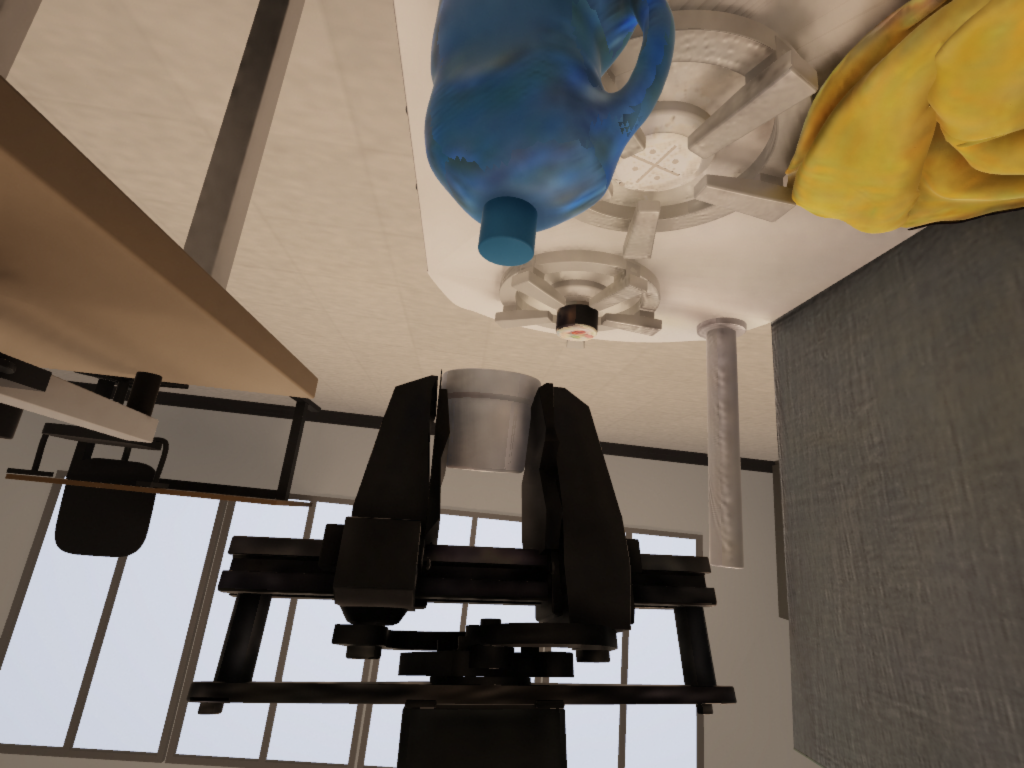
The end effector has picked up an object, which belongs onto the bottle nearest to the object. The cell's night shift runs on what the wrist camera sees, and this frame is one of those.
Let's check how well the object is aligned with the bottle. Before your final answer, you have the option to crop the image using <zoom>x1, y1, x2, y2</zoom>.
<zoom>210, 120, 620, 530</zoom>
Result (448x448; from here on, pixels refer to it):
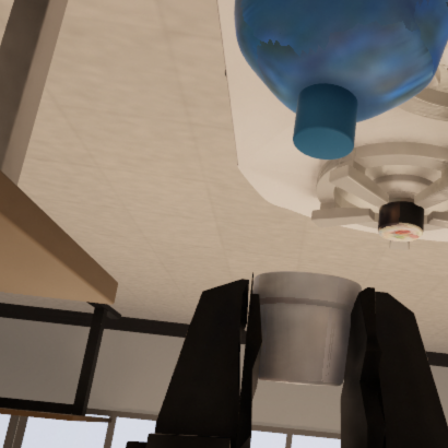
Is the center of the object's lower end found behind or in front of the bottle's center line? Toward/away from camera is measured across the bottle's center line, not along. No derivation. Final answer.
behind
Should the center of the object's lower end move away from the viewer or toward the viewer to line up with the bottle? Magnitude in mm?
toward, 1.9 mm
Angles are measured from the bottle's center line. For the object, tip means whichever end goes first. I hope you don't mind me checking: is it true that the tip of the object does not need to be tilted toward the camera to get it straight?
Yes
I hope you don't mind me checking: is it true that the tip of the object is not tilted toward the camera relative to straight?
No
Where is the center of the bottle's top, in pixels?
(323, 145)
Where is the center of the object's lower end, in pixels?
(308, 282)
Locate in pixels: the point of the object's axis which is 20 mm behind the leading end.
(300, 367)
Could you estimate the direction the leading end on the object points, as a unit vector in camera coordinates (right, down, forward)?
[0.08, -0.98, 0.18]
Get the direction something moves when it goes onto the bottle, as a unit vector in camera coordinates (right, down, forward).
[0.10, -0.96, 0.26]
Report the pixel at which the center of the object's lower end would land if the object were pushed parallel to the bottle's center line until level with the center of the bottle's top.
(323, 149)
